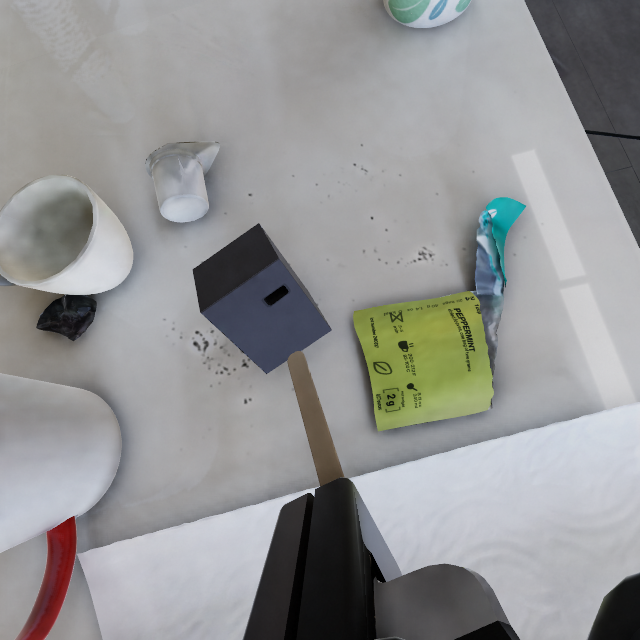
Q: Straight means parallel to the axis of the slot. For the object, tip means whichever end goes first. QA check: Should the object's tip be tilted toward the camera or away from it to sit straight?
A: The tip should be tilted 2.4° toward the camera.

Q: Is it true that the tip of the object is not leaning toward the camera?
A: Yes

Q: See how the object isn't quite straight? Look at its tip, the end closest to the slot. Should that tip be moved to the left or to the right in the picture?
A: Left

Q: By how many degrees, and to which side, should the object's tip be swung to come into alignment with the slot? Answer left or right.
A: 5.4 degrees, left

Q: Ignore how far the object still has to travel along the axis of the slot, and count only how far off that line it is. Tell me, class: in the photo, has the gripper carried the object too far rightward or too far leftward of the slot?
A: It has carried it too far leftward.

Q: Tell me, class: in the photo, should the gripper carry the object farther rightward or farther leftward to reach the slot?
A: It should carry it farther rightward.
